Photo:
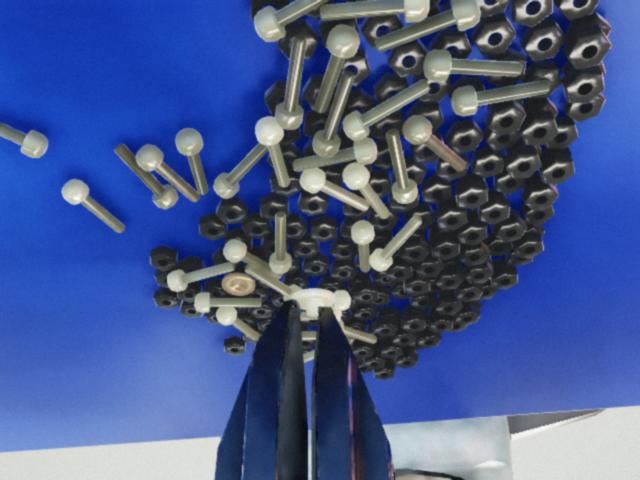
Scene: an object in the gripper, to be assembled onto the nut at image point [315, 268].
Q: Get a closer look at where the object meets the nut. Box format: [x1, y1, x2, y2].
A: [250, 210, 390, 350]
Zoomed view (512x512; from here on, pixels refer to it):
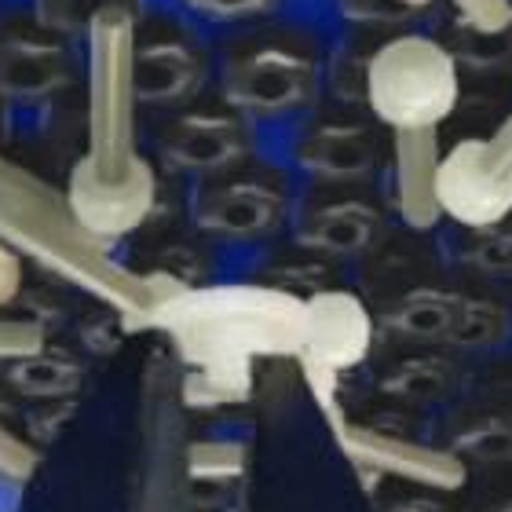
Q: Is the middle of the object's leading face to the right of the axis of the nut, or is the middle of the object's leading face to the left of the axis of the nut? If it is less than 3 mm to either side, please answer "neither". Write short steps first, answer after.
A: Leading end at (231,316), nut at (239,215)
Gap along the axis ≈ 14.1 mm
Pushed straight on, it lands at (232,172)
Its miss has a component of 7.5 px left
Scale that way ≈ 12.56 px/mm
Offset = 7.5 / 12.56 = 0.6 mm
So: neither
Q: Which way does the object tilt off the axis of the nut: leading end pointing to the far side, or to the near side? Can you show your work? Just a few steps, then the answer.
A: If it were straight, the object would be seen about 53° from end-on
It's seen about 68° from end-on
Its back end leans 68 - 53 = 15° to the far side, so its leading end points to the near side
So: near side
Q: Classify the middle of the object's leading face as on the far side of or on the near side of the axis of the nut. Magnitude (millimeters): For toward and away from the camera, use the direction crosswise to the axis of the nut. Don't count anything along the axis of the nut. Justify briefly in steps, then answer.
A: Leading end at (231,316), nut at (239,215)
Gap along the axis ≈ 14.1 mm
Pushed straight on, it lands at (232,172)
Its miss has a component of 43.4 px to the near side
Scale that way ≈ 8.08 px/mm
Offset = 43.4 / 8.08 = 5.4 mm
So: 5.4 mm to the near side
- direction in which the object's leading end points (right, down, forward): [-0.03, -0.89, 0.46]
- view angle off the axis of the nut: 51 degrees
